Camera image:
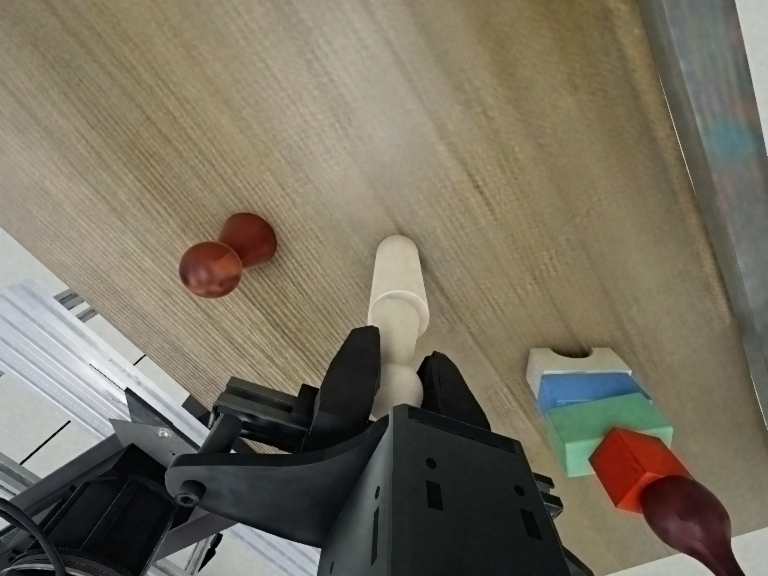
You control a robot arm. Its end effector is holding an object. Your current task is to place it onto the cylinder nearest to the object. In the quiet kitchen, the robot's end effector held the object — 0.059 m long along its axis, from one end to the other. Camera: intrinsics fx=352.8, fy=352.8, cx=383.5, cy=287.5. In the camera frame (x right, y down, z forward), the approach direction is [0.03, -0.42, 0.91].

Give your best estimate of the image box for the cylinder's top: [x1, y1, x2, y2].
[367, 291, 429, 345]
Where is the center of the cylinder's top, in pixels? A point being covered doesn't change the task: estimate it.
(398, 319)
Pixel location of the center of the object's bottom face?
(393, 320)
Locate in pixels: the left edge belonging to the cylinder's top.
(367, 319)
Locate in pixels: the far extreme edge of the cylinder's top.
(398, 345)
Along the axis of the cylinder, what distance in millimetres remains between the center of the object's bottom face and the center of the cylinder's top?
1.4 mm
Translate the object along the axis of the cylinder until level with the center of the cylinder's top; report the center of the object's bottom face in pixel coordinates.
(393, 319)
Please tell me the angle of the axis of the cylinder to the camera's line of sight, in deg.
30
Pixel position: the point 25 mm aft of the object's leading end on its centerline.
(393, 352)
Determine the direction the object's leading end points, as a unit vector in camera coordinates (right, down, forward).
[0.03, -0.43, 0.90]
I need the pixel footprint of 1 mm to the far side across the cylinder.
1.8
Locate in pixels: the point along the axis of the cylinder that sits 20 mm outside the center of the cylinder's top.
(399, 343)
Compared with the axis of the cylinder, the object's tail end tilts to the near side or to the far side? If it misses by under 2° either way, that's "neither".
neither
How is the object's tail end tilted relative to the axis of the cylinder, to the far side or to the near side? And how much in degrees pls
0°
